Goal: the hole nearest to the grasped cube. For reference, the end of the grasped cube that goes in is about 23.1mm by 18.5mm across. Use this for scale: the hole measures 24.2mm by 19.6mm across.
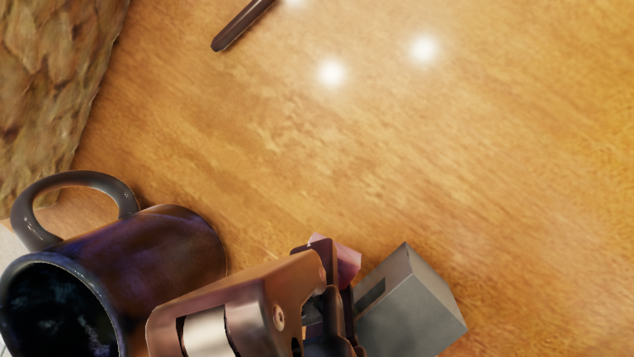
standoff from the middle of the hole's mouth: 14.9 mm
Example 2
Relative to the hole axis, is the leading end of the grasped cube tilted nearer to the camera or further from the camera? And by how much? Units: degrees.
further, 0.4 deg
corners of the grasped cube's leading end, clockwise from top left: (361, 253), (360, 268), (334, 304), (337, 287)
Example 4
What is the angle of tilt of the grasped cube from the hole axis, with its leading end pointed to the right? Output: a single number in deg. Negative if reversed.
12.7
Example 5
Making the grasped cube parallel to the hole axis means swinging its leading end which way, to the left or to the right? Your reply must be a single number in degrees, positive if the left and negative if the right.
12.7
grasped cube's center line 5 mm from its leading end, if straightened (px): (341, 271)
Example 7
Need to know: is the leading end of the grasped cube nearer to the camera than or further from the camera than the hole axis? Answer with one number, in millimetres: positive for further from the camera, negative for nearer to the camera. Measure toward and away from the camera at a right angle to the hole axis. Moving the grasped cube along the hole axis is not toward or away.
-3.4
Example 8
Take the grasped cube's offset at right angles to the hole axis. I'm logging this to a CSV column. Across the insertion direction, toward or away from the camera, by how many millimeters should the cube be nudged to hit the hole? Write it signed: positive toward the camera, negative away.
-3.4
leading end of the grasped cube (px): (348, 278)
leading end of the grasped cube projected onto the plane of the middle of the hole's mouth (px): (369, 300)
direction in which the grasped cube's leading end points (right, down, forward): [0.84, 0.54, -0.02]
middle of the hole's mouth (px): (367, 298)
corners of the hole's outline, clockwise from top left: (352, 305), (385, 276), (385, 291), (349, 322)
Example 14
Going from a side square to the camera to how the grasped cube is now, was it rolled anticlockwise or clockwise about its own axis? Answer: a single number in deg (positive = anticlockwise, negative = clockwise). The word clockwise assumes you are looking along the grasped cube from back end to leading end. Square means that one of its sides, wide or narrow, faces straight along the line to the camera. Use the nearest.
-23.5
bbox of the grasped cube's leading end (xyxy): [334, 253, 361, 304]
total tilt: 12.7 deg
